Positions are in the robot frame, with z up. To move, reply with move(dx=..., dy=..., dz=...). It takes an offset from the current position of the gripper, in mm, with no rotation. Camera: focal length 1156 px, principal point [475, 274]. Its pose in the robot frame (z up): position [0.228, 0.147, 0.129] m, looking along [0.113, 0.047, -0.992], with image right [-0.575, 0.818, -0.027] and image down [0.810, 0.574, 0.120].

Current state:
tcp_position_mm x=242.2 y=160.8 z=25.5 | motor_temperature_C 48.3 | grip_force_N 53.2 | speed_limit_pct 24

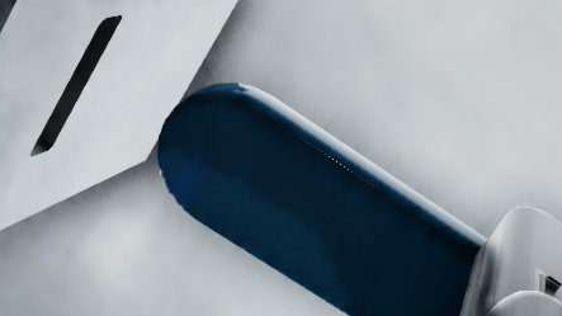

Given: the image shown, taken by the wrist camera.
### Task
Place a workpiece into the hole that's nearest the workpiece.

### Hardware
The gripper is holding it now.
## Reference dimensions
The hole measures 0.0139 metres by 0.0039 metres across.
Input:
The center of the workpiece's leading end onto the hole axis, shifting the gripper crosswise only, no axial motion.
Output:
move(dx=1.8, dy=0.0, dz=3.3)
